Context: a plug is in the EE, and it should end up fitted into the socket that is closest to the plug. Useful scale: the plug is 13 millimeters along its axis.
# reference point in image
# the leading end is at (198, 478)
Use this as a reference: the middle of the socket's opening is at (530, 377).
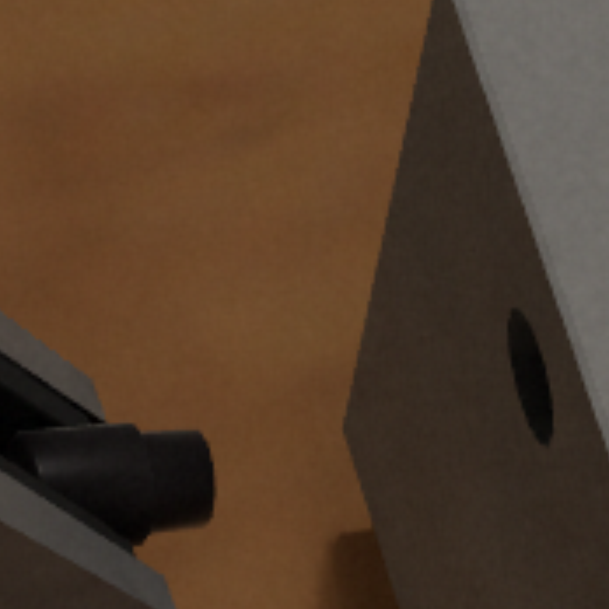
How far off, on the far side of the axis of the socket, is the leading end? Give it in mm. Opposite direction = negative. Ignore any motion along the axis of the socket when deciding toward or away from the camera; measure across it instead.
1

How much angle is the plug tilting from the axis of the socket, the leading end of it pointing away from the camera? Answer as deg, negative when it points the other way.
10.0

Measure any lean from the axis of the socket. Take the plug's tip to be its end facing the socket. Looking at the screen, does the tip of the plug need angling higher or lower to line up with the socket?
Higher

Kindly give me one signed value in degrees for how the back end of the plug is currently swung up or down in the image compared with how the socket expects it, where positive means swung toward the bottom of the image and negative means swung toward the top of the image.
-7.7°

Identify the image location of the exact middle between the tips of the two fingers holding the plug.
(47, 548)

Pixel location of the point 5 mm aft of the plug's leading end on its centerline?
(126, 484)

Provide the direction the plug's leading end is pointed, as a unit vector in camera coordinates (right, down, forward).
[0.93, -0.07, 0.37]

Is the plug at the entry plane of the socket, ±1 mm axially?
no

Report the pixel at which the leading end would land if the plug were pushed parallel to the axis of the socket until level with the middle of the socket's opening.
(532, 400)

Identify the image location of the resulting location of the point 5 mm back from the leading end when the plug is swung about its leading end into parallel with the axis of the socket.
(124, 495)

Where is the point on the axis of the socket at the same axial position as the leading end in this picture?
(195, 455)
